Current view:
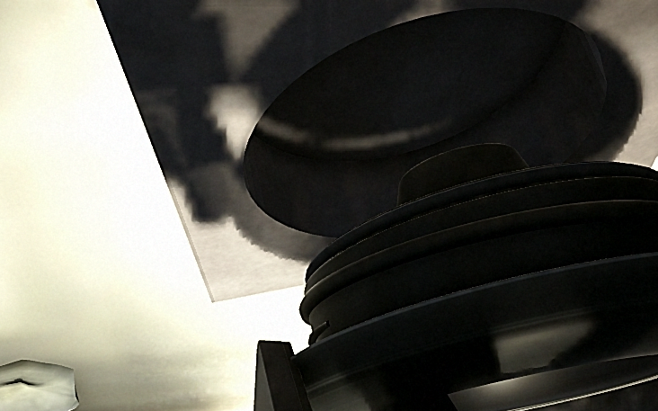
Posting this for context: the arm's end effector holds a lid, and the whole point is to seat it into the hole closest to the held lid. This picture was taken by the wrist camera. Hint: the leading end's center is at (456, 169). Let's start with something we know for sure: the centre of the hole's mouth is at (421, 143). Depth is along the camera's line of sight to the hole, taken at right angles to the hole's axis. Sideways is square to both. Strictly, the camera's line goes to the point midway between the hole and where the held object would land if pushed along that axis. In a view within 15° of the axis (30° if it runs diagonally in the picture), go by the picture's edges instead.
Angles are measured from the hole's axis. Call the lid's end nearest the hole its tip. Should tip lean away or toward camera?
away
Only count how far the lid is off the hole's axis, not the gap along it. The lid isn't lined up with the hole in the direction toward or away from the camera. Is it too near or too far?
Too near
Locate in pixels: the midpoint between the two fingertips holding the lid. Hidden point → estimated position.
(329, 390)
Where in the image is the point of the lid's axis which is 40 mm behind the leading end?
(508, 355)
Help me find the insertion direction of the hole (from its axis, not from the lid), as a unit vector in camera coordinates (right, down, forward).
[-0.13, -0.88, 0.46]
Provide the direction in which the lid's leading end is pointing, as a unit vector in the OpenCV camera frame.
[-0.17, -0.94, 0.29]
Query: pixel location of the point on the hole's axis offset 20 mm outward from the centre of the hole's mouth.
(445, 222)
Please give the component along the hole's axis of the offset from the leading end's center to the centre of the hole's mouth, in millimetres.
9.4 mm
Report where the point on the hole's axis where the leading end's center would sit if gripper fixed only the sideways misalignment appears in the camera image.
(432, 179)
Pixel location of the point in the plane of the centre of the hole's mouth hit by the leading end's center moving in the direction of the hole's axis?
(445, 133)
